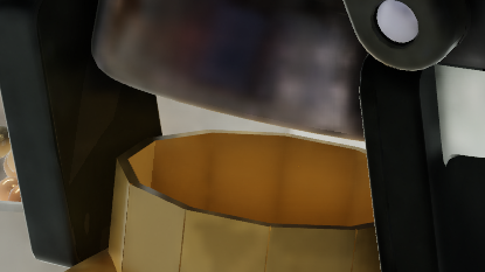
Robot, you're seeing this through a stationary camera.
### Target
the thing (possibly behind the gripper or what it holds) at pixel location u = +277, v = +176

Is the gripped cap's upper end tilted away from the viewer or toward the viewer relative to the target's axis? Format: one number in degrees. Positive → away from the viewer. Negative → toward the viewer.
9
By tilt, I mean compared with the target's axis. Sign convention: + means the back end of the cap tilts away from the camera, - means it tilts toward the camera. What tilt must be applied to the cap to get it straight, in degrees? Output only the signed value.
-9
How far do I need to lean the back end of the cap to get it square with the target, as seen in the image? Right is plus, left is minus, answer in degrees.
-5°
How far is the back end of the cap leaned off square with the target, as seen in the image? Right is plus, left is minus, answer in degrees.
5°
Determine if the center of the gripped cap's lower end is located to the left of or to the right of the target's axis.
left
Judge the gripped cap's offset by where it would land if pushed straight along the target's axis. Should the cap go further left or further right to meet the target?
right
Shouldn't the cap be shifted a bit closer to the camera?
No
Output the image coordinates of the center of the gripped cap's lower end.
(278, 108)
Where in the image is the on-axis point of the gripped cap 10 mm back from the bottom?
(295, 25)
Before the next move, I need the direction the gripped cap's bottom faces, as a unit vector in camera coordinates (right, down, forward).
[-0.20, 0.97, 0.16]
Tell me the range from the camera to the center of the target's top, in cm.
28.5 cm
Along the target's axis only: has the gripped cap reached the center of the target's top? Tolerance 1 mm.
no
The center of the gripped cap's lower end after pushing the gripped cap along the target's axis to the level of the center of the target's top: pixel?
(269, 184)
